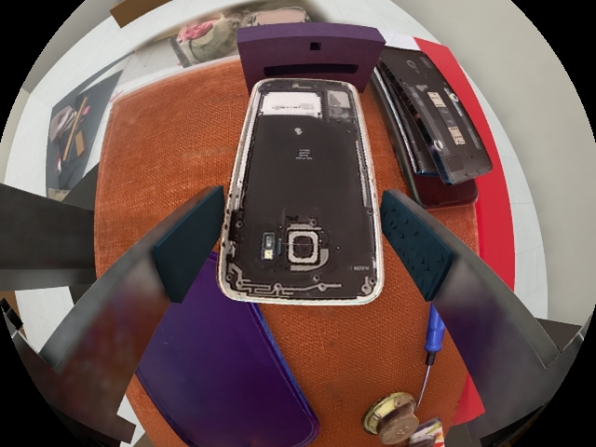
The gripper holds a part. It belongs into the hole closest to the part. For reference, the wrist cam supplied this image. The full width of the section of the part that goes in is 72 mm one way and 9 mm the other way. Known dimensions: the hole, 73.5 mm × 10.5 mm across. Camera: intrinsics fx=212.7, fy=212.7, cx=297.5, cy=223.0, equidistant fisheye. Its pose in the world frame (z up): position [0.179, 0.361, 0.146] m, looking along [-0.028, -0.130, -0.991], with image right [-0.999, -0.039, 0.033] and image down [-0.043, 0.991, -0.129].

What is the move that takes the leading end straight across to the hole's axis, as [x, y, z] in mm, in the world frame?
[-7.6, -1.4, 0.3]

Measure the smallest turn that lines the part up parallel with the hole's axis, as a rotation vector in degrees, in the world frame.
[-11, -2, 10]

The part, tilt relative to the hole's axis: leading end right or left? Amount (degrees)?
Right, 7 degrees

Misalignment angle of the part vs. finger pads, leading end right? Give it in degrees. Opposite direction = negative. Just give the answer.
+1

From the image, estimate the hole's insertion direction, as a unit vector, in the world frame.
[0.18, -0.98, 0.00]

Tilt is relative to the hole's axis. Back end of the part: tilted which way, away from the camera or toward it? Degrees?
Toward the camera, 14°

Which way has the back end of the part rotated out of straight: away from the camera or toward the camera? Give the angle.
Toward the camera, 14°
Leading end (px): [305, 82]
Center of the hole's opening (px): [312, 68]
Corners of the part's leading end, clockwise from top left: [263, 77], [348, 81], [346, 91], [264, 87]
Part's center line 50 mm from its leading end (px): [304, 129]
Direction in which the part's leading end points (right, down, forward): [0.03, -0.95, 0.32]
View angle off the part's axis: 33 degrees
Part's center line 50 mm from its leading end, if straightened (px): [318, 139]
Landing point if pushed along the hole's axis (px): [302, 69]
